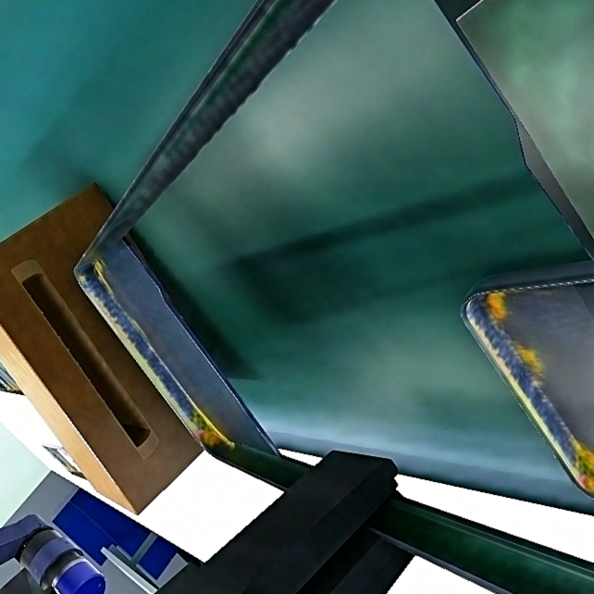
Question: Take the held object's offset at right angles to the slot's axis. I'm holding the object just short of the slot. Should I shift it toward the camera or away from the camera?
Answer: I should shift it toward the camera.

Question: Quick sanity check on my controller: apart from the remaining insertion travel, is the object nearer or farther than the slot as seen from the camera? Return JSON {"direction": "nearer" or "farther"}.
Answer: {"direction": "farther"}

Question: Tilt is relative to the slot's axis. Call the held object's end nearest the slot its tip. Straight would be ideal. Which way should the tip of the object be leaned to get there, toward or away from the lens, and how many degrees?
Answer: Toward the lens, 13°

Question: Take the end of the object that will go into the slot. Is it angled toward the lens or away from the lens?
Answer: Away from the lens

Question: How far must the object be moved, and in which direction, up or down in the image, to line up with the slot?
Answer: 0.7 mm down
